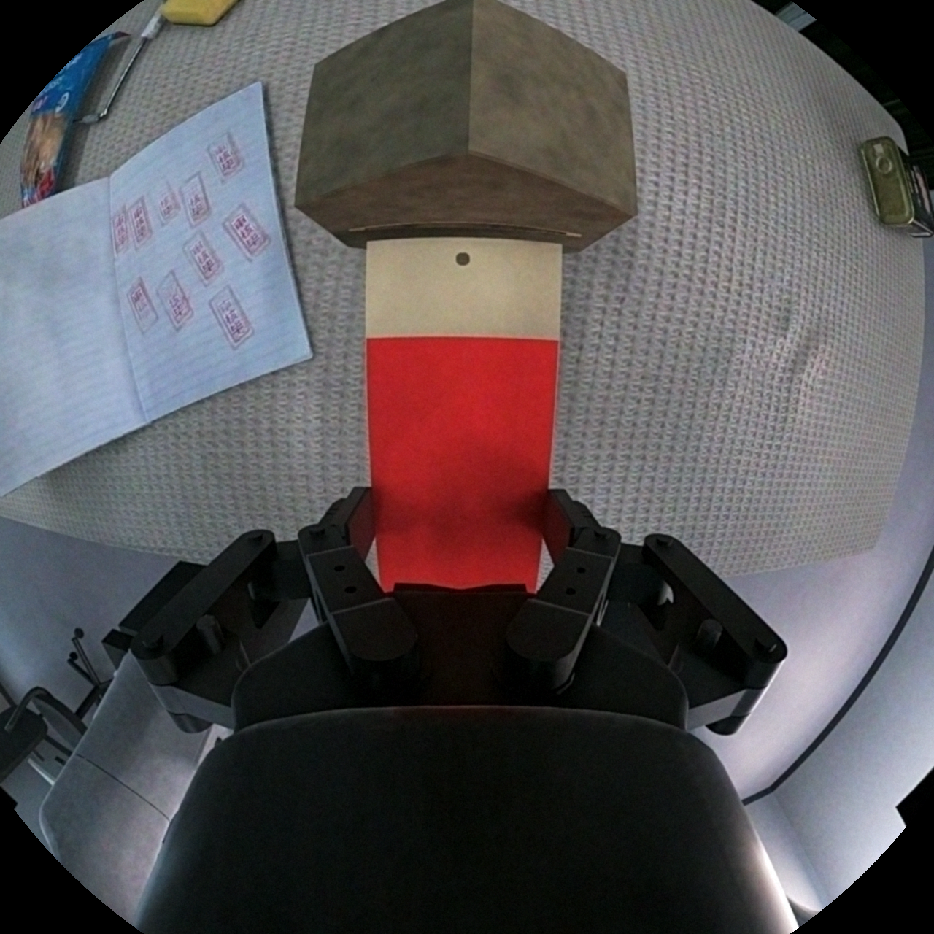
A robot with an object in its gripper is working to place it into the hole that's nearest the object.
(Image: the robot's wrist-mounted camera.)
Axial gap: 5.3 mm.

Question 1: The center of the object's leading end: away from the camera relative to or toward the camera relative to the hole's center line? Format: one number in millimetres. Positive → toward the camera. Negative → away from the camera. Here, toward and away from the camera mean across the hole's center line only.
+1.6

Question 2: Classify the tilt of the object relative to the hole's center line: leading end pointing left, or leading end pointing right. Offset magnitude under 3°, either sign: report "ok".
ok

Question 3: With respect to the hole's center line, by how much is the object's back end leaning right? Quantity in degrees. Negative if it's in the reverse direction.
0
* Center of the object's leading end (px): (464, 237)
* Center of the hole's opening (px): (465, 224)
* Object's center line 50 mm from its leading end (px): (461, 374)
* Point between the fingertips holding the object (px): (459, 510)
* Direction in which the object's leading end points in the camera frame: [0.02, -0.95, -0.32]
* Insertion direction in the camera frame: [0.02, -0.95, -0.32]
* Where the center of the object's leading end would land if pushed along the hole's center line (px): (465, 223)
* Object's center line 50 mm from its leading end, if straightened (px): (461, 374)
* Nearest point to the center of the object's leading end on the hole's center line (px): (465, 238)
